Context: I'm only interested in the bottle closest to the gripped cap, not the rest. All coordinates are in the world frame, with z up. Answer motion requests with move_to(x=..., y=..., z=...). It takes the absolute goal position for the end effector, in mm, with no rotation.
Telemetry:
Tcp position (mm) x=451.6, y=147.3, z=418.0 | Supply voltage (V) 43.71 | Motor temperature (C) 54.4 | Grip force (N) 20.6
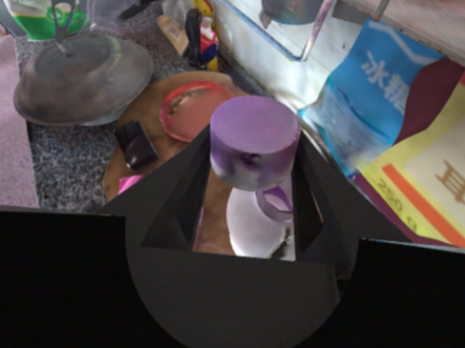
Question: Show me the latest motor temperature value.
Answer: 54.4 C
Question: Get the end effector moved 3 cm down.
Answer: move_to(x=451.6, y=147.3, z=388.0)
